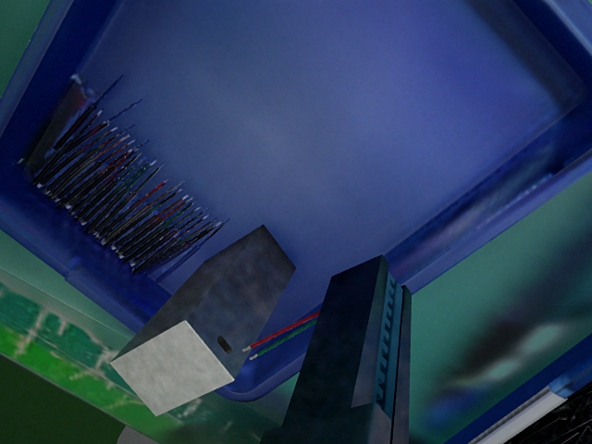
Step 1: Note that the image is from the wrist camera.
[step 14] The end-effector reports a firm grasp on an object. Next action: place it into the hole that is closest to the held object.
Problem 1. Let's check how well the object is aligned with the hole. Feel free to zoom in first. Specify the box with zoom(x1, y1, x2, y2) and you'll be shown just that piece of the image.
zoom(190, 280, 330, 420)
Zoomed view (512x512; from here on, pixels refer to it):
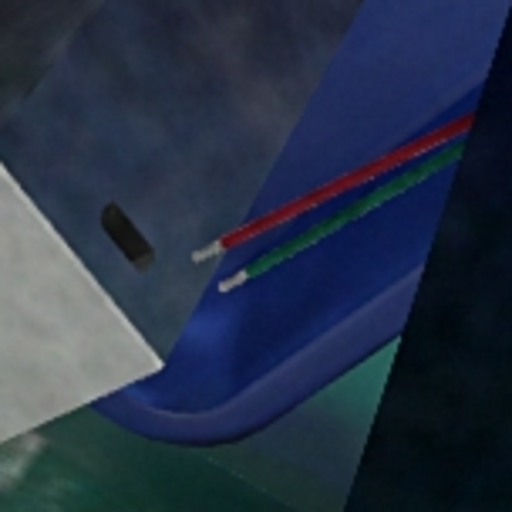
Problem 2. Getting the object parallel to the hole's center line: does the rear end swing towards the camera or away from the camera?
Towards
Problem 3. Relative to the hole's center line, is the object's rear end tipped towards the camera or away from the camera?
Away
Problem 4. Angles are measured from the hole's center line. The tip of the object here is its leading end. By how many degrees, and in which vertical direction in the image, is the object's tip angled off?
1.9° down
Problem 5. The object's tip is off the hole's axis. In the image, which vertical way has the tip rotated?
Down
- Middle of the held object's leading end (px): (207, 273)
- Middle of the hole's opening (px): (127, 237)
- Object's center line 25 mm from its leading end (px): (438, 148)
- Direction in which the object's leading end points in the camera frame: [-0.78, 0.50, 0.37]
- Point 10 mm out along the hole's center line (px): (208, 196)
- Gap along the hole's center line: 8.0 mm
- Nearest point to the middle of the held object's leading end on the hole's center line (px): (191, 204)
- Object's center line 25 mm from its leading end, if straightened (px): (435, 162)
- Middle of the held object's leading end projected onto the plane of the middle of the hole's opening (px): (141, 305)
